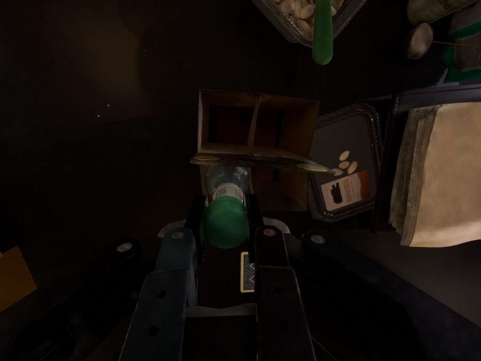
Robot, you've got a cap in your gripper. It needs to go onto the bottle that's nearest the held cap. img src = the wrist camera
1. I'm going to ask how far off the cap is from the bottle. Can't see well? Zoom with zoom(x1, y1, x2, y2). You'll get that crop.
zoom(150, 160, 250, 260)
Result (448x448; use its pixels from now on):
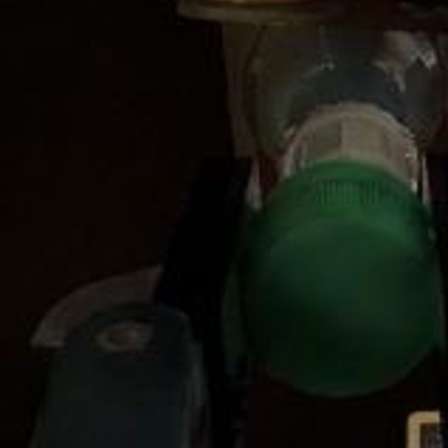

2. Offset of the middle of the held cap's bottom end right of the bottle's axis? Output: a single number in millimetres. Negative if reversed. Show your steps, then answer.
Leading end at [342, 241], bottle at [351, 205]
Gap along the axis ≈ 22.5 mm
Pushed straight on, it lands at [340, 182]
Its miss has a component of 10.2 px left
Scale that way ≈ 6.1 px/mm
Offset = 10.2 / 6.1 = 1.7 mm
Final answer: -1.7

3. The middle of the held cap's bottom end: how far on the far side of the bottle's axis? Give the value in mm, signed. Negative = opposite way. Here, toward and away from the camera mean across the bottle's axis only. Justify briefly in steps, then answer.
Leading end at [342, 241], bottle at [351, 205]
Gap along the axis ≈ 22.5 mm
Pushed straight on, it lands at [340, 182]
Its miss has a component of 23.7 px towards the camera
Scale that way ≈ 5.62 px/mm
Offset = 23.7 / 5.62 = 4.2 mm
Final answer: -4.2

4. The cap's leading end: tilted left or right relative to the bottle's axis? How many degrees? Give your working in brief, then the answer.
Leading end at [342, 241]
10 mm back along its center line: [341, 276]
If it were straight, that would be at [343, 275]
The difference has a component of 1.9 px left
At about 7.82 px/mm, that's 1.9 / 7.82 = 0.2 mm
Its rear end leans asin(0.2 / 10) = 1° that way, so its leading end points right
Final answer: right, 1 degree

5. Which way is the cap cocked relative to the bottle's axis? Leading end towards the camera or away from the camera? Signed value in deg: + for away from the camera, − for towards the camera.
0

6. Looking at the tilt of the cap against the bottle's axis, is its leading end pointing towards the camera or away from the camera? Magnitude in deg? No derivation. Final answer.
0 degrees
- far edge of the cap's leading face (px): [346, 320]
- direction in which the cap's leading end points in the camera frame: [-0.06, -0.28, 0.96]
